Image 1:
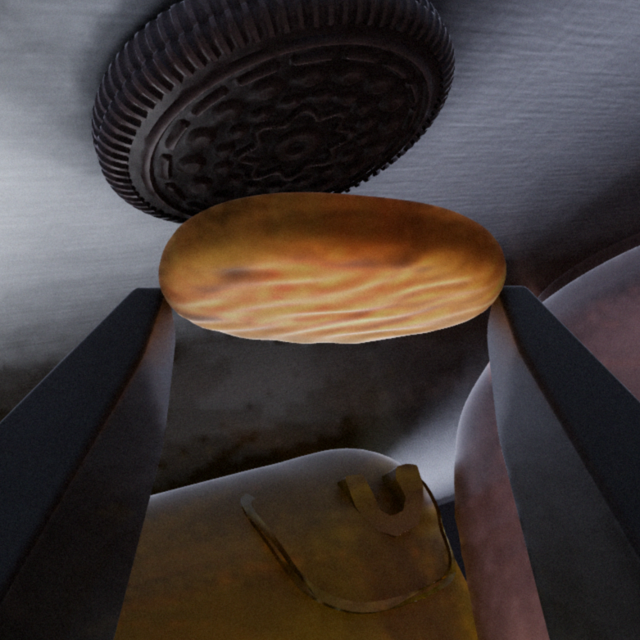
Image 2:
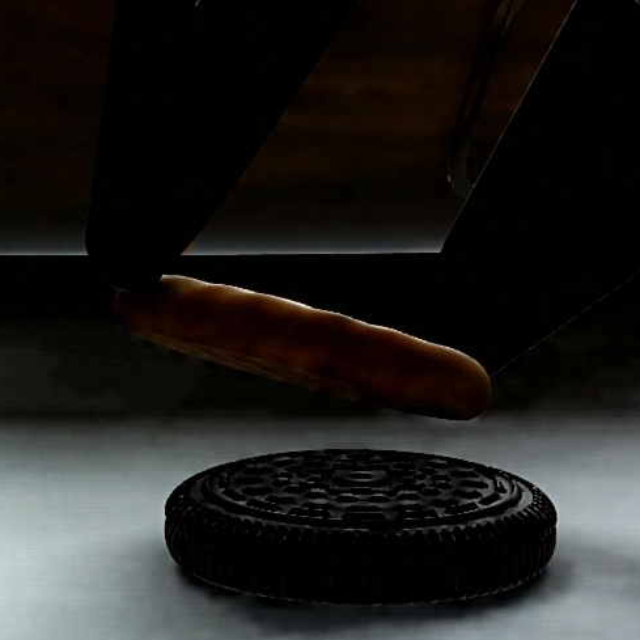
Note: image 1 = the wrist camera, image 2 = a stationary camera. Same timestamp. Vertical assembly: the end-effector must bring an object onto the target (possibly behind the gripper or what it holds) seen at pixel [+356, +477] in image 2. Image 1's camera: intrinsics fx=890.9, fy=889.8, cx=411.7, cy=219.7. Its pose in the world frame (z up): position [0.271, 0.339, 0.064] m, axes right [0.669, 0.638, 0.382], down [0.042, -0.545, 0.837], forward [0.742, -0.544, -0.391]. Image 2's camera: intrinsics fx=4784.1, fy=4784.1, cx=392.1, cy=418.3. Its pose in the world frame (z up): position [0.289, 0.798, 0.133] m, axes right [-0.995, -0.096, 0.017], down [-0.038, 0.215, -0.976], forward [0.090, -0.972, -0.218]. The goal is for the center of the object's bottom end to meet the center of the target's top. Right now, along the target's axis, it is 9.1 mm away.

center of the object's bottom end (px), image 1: (332, 253)
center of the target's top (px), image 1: (304, 144)
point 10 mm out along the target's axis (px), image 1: (333, 214)
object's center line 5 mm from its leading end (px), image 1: (332, 291)
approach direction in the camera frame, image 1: [-0.38, -0.84, 0.39]
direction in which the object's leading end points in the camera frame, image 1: [-0.04, -0.93, 0.38]
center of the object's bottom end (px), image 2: (296, 377)
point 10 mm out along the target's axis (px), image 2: (357, 390)
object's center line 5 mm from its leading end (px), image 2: (308, 334)
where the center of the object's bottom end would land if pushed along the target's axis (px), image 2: (295, 455)
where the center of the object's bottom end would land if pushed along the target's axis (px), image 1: (308, 194)

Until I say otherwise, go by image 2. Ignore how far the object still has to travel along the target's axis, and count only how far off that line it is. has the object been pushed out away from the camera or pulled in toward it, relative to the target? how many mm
pushed out away from the camera, 10.5 mm

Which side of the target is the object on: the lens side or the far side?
the far side

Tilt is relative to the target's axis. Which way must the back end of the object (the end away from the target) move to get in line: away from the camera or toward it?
Toward it

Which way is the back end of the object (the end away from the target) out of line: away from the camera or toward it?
Away from the camera
